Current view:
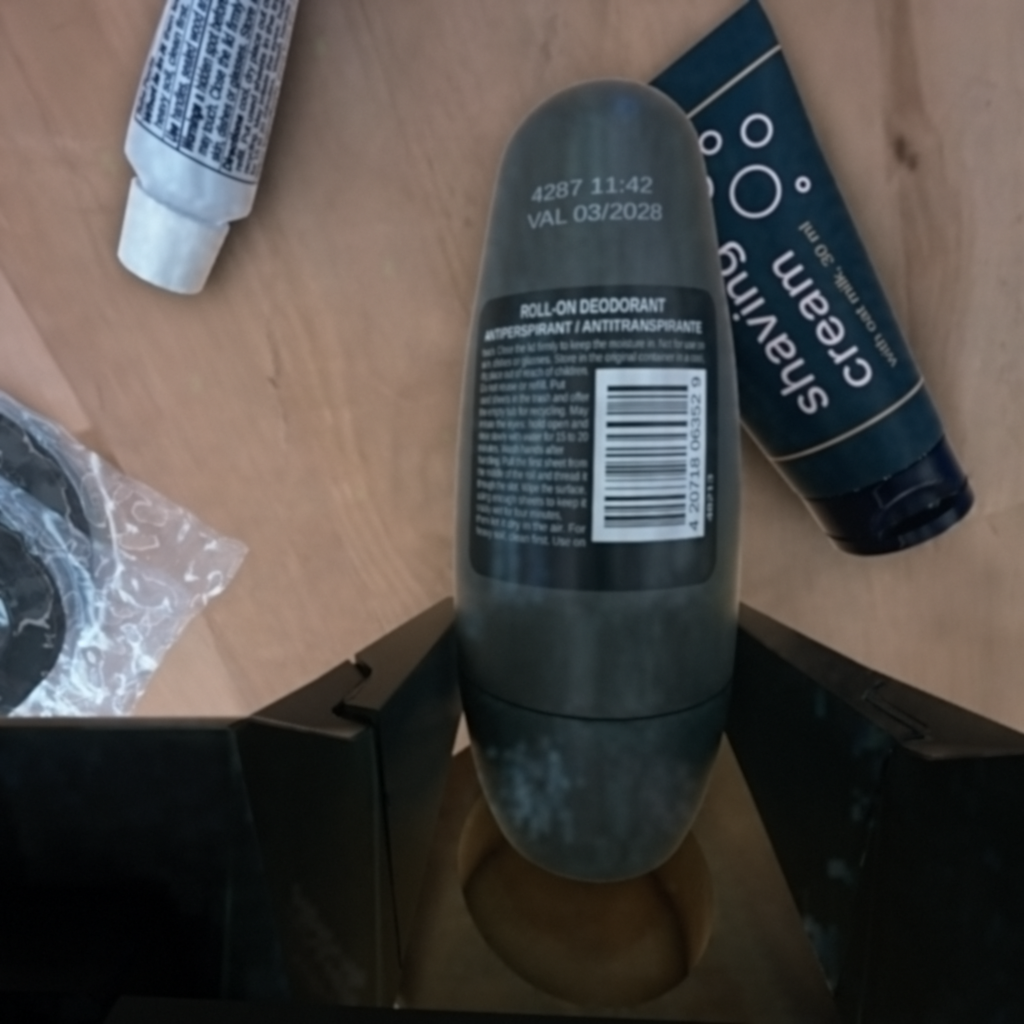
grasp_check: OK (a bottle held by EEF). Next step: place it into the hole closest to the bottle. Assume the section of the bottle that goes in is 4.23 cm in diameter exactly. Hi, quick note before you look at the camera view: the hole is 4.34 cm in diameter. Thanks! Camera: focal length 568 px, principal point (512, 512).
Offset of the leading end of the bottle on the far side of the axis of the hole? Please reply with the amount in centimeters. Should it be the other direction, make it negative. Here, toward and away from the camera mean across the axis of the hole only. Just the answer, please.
0.3
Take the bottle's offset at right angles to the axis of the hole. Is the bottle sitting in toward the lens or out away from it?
out
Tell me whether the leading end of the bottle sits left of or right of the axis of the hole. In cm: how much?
Left, 0.1 cm
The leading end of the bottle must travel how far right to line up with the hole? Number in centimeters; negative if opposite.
0.1
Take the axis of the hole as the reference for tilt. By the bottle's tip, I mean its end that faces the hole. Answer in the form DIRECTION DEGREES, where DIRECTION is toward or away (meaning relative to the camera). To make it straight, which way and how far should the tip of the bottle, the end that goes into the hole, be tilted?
away 12
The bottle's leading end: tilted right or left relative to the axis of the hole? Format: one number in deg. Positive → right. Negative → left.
9
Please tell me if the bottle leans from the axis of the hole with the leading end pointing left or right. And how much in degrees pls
Right, 9°
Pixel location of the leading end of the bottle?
(588, 815)
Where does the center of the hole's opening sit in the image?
(584, 858)
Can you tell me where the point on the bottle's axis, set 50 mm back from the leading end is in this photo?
(592, 534)
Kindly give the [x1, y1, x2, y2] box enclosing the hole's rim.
[458, 758, 713, 1008]
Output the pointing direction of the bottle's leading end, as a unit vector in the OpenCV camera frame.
[0.01, 0.99, 0.16]
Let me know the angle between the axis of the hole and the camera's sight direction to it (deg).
37°
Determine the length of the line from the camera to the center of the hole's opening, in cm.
11.6 cm
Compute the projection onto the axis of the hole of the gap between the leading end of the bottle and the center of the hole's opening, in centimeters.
0.6 cm
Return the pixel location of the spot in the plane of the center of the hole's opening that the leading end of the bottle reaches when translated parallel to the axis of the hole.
(583, 840)
